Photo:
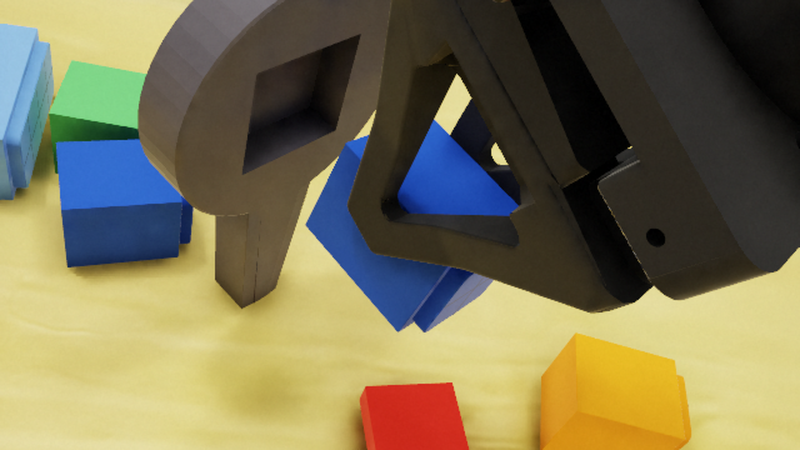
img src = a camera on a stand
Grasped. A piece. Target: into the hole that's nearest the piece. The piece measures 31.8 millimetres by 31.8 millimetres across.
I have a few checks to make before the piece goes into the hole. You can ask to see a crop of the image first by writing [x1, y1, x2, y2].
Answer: [160, 0, 560, 400]
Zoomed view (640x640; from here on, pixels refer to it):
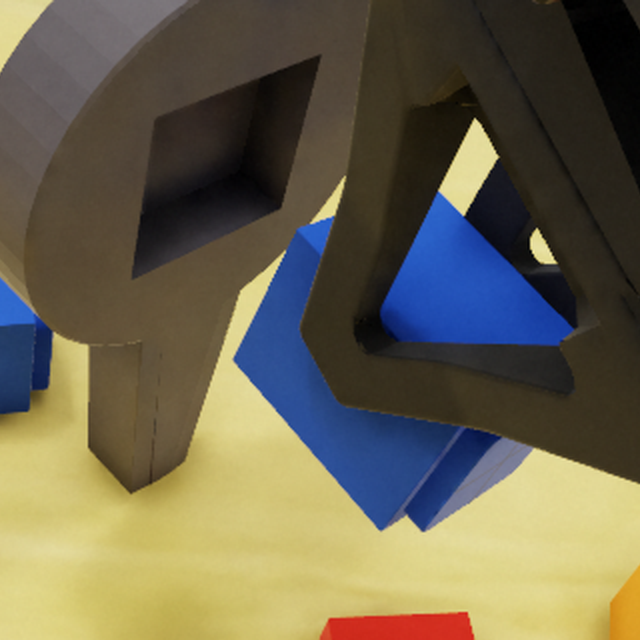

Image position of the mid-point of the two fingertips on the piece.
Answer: (397, 328)

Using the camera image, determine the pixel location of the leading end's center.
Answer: (330, 270)

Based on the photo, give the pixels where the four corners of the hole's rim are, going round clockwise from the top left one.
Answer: (154, 117), (321, 53), (281, 208), (130, 280)

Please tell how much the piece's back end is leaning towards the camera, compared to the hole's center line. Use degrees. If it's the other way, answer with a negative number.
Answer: -3

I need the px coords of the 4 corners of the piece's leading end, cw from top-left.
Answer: (296, 228), (429, 179), (357, 303), (230, 360)

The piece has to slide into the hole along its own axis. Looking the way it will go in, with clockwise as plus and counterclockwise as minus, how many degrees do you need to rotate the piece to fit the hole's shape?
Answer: -7°

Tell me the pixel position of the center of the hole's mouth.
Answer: (225, 168)

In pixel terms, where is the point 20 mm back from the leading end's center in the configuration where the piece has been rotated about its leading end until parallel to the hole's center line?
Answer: (414, 346)

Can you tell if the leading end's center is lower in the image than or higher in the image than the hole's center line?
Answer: Lower

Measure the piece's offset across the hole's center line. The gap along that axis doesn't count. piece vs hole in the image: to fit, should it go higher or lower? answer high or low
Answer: high

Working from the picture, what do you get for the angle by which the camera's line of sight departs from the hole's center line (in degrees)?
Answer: 60

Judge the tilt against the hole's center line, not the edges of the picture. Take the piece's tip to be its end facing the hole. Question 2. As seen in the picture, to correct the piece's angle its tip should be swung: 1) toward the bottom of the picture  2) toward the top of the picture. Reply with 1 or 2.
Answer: 1

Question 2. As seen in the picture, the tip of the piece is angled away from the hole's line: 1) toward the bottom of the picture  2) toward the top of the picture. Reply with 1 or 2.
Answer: 2

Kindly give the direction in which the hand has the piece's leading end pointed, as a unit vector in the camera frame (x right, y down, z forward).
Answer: [-0.65, -0.71, 0.28]

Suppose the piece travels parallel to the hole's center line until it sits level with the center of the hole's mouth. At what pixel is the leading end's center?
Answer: (220, 170)

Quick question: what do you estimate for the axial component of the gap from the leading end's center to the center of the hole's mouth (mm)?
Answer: 28

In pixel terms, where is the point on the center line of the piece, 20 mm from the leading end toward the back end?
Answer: (408, 354)
